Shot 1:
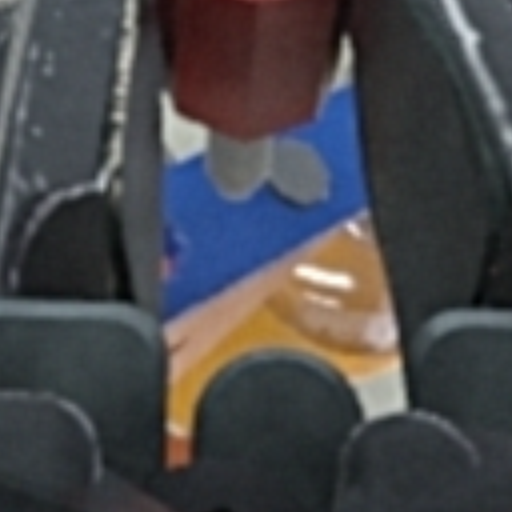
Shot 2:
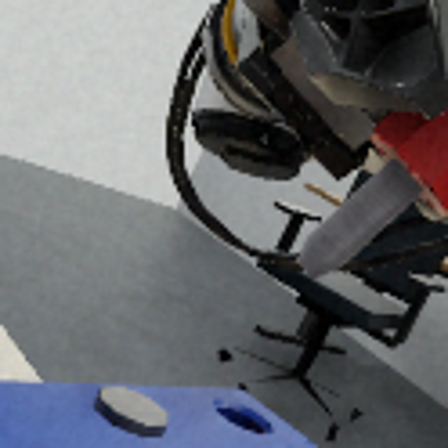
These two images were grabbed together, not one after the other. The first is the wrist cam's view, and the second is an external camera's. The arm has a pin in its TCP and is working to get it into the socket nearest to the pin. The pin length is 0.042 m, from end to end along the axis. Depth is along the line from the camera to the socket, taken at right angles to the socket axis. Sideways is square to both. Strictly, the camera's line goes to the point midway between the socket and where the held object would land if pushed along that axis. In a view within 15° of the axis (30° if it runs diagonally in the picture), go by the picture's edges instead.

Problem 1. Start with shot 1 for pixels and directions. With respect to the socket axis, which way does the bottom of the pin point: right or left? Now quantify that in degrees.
Right, 19 deg
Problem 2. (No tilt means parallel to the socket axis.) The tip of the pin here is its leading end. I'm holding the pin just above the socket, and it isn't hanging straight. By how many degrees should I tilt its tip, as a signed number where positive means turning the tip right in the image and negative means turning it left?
-19°
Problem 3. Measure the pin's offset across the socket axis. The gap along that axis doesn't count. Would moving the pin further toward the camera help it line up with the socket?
No
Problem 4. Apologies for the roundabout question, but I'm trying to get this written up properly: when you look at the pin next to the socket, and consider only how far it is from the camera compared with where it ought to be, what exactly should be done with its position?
Move it farther from the camera
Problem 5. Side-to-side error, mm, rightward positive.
2.3 mm
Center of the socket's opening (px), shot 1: (153, 247)
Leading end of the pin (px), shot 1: (235, 184)
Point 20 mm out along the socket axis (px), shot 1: (216, 173)
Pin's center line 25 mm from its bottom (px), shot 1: (247, 43)
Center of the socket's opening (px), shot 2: (242, 416)
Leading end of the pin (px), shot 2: (304, 269)
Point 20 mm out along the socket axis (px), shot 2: (299, 303)
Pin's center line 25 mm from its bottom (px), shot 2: (423, 160)
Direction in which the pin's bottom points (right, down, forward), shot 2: [-0.73, 0.67, 0.14]
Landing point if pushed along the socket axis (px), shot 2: (236, 406)
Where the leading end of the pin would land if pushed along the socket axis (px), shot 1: (154, 274)
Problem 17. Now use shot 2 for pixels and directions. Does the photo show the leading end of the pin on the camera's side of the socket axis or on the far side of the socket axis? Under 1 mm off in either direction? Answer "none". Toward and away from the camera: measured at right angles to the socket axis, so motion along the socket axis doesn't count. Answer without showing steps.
Far side
